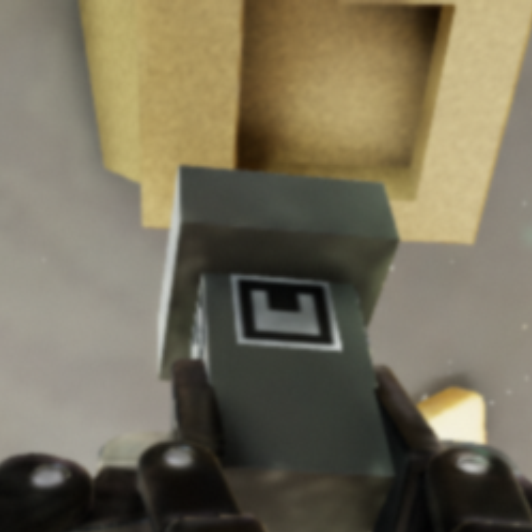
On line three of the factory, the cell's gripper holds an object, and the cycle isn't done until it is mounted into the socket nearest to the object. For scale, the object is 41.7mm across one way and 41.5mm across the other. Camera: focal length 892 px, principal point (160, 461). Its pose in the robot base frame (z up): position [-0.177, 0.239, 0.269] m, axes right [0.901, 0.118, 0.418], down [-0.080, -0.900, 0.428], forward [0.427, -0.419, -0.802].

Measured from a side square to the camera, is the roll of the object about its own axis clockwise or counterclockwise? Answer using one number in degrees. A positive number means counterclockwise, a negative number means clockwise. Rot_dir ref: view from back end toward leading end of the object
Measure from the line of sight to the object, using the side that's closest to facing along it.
-17

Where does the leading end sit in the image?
(262, 257)

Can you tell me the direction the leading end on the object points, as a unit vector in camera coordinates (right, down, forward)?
[-0.01, -0.77, 0.64]

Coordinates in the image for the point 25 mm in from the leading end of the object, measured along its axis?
(273, 336)

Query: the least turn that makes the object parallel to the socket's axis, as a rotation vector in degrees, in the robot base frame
[-3, -7, -5]

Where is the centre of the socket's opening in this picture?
(334, 106)

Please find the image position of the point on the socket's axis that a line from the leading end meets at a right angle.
(337, 181)

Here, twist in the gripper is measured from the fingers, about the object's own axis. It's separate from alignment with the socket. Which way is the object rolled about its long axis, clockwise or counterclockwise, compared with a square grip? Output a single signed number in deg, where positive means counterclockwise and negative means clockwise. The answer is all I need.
-3

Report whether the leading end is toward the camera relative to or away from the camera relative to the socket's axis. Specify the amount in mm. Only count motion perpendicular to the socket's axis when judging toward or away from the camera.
17.2 mm away

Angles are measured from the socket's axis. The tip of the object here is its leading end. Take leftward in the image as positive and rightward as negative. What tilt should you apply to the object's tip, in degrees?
-7°

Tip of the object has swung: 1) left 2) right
1

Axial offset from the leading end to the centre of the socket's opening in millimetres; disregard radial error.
35.5 mm

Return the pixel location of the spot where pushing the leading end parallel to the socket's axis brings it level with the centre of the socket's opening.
(268, 178)

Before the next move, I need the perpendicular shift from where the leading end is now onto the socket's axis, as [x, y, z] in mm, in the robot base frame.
[6.8, 18.2, 11.8]

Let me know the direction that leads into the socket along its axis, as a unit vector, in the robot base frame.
[0.46, 0.35, -0.81]

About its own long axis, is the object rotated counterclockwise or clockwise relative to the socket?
clockwise

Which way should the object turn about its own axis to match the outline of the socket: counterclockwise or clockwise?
counterclockwise

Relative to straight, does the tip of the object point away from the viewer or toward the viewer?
toward

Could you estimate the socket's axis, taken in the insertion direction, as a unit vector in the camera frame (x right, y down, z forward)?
[0.12, -0.70, 0.70]

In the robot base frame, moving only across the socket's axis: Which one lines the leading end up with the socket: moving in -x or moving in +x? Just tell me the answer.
+x
